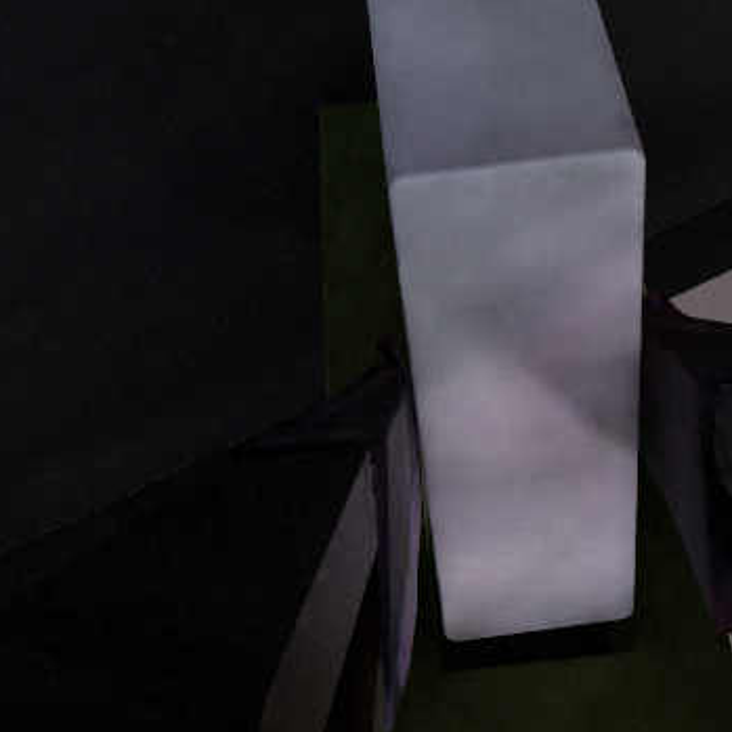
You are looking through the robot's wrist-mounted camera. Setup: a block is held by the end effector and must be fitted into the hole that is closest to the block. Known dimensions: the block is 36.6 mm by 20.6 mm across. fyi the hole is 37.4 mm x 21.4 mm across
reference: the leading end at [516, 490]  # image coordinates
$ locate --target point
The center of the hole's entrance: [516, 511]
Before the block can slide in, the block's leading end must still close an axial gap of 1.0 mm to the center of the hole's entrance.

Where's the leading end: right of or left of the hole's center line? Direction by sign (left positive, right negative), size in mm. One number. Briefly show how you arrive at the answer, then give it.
Leading end at [516, 490], hole at [516, 511]
Gap along the axis ≈ 1.0 mm
Pushed straight in, it lands at [516, 495]
Its miss has a component of 1.4 px right
Scale that way ≈ 8.53 px/mm
Offset = 1.4 / 8.53 = 0.2 mm
=> -0.2

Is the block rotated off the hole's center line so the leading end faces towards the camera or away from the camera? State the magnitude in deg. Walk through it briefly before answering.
Leading end at [516, 490]
50 mm back along its center line: [497, 179]
If it were straight, that would be at [504, 187]
The difference has a component of 8.0 px away from the camera
At about 7.38 px/mm, that's 8.0 / 7.38 = 1.1 mm
Its tail end leans asin(1.1 / 50) = 1° that way, so its leading end points towards the camera
=> 1° towards

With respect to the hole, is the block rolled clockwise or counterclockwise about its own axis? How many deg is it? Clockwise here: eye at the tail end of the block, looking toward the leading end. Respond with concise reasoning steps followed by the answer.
Across its leading end, its midline runs from [429, 501] to [603, 478]
Matched to the hole, that would run from [429, 499] to [603, 480]
So it's rolled about 2° counterclockwise
=> 2° counterclockwise

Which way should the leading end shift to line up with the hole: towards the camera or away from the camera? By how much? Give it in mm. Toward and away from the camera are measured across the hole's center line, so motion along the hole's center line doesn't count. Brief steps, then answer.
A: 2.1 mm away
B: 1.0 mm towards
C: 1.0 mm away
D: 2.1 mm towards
Leading end at [516, 490], hole at [516, 511]
Gap along the axis ≈ 1.0 mm
Pushed straight in, it lands at [516, 495]
Its miss has a component of 15.5 px away from the camera
Scale that way ≈ 7.39 px/mm
Offset = 15.5 / 7.39 = 2.1 mm
=> D

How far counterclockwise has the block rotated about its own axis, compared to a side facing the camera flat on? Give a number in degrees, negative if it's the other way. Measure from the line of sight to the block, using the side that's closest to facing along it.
5

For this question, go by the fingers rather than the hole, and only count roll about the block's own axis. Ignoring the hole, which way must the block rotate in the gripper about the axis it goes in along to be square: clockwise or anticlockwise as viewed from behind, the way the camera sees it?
clockwise

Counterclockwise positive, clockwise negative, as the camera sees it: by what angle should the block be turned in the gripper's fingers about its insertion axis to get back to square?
-2°

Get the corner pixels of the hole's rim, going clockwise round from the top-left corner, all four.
[414, 391], [583, 374], [635, 651], [436, 672]

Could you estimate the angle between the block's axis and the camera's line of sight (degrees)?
35

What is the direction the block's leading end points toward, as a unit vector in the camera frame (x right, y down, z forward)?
[0.06, 0.76, 0.64]
